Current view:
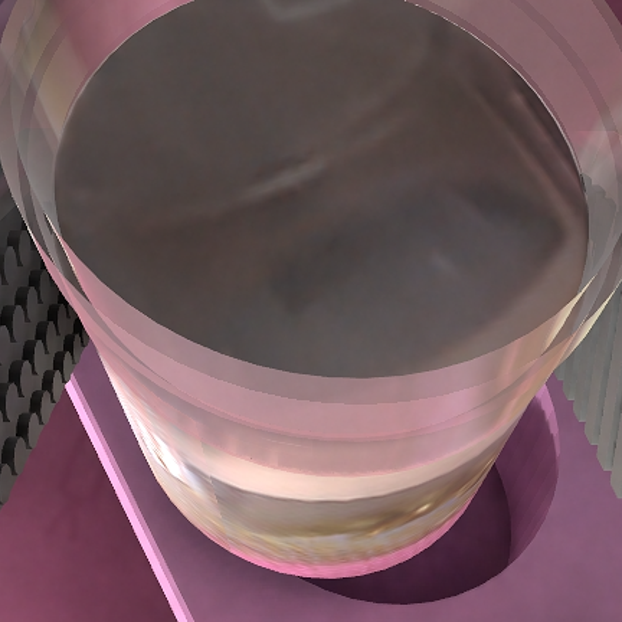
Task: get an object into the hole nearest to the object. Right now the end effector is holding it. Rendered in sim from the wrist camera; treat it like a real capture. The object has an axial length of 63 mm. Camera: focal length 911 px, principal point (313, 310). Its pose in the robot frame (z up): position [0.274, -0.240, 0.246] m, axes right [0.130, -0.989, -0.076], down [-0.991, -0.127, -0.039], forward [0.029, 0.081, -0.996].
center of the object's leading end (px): (311, 384)
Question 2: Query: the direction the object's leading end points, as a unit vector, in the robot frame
[-0.44, 0.03, -0.90]
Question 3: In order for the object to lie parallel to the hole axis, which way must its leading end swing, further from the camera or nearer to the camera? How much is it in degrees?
nearer, 6 deg
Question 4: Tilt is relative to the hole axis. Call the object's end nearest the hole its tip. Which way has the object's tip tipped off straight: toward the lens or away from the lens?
Away from the lens, by 6°.
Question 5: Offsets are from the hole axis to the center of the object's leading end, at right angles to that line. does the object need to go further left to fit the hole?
no
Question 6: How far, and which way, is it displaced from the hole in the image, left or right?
9.6 mm left
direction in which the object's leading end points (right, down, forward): [-0.02, 0.47, 0.88]
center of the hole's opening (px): (375, 411)
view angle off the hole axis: 28 deg
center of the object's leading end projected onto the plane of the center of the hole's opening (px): (310, 408)
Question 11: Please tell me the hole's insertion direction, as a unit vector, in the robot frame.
[-0.53, 0.02, -0.85]
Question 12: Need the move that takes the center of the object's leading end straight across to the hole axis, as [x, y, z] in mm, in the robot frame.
[0.8, -9.6, -0.7]
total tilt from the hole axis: 6 deg
